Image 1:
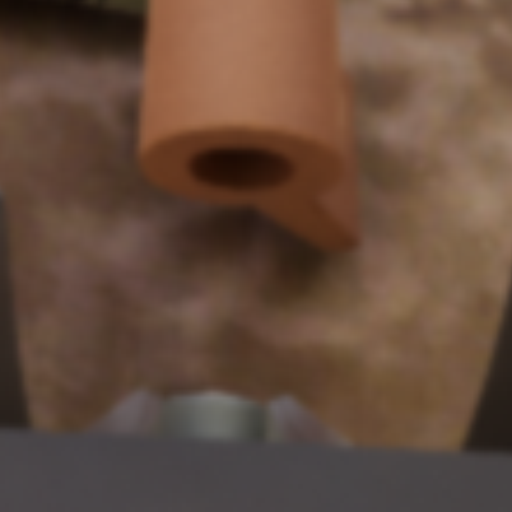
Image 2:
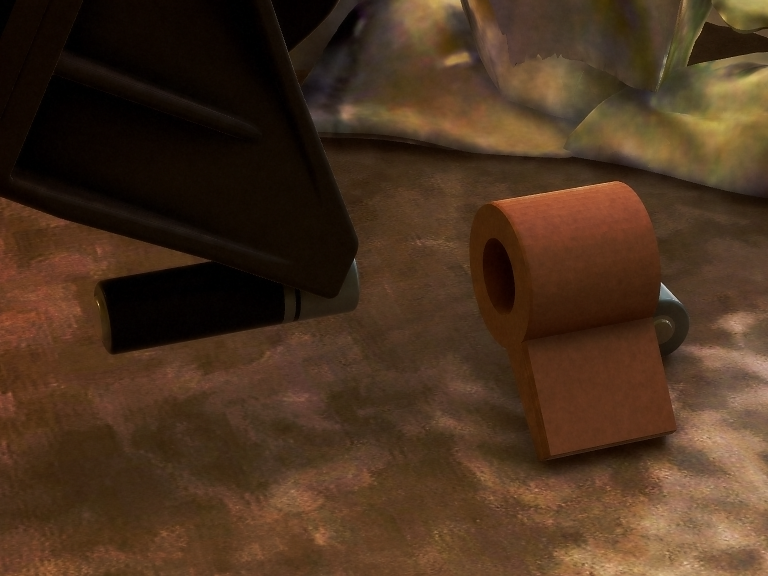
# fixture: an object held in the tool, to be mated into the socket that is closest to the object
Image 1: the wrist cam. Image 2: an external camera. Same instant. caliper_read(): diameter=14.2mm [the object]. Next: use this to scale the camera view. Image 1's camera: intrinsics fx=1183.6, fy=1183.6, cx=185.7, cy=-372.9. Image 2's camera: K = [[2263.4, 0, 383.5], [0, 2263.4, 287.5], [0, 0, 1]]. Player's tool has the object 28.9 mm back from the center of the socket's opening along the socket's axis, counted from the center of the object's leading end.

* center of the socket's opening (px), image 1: (241, 169)
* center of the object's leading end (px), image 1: (214, 397)
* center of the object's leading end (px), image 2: (353, 273)
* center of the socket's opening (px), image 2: (498, 276)
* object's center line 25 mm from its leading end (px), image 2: (229, 296)
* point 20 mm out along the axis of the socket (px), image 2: (403, 293)
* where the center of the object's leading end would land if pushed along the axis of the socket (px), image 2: (491, 249)
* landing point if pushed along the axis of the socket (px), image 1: (220, 155)

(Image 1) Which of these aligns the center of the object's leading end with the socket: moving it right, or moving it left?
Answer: right

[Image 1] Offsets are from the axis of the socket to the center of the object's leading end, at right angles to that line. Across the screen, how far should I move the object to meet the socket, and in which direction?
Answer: 2.9 mm to the right

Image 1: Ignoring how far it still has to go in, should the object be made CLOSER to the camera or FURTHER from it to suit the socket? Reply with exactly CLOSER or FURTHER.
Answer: FURTHER

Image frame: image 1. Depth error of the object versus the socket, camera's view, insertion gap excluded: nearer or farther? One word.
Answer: nearer

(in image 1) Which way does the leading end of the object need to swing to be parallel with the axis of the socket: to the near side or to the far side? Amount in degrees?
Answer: 1° to the far side
